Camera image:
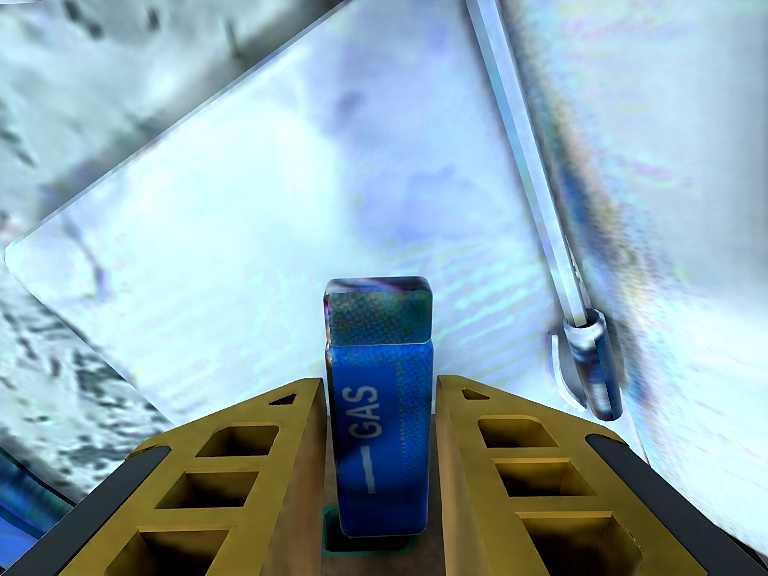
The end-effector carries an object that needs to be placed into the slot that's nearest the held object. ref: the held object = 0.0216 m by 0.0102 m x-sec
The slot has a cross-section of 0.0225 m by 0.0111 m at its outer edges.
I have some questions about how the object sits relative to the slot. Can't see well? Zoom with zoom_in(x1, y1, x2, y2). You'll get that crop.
zoom_in(200, 116, 660, 576)
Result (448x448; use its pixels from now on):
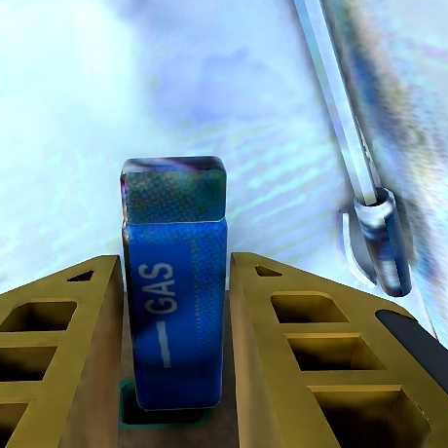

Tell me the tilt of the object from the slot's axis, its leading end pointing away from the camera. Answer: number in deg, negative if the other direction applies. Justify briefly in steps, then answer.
If it were straight, the object would be seen about 30° from end-on
It's seen about 36° from end-on
Its tail end leans 36 - 30 = 6° further from the camera, so its leading end points nearer to the camera
Answer: -6

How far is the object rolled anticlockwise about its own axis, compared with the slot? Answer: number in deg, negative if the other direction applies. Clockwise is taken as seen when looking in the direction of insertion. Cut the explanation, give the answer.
1

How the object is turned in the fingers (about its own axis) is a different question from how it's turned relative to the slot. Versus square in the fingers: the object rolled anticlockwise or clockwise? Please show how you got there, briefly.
Across its leading end, its midline runs from (139, 397) to (218, 394)
Square in the fingers, that would run from (139, 396) to (218, 395)
So it's rolled about 2° anticlockwise
Answer: anticlockwise

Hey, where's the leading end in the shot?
(178, 396)

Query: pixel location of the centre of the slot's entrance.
(161, 401)

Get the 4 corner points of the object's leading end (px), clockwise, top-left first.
(140, 381), (216, 378), (220, 411), (138, 415)

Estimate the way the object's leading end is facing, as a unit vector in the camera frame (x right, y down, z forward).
[0.02, 0.91, 0.41]

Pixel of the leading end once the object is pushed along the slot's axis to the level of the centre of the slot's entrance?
(178, 402)
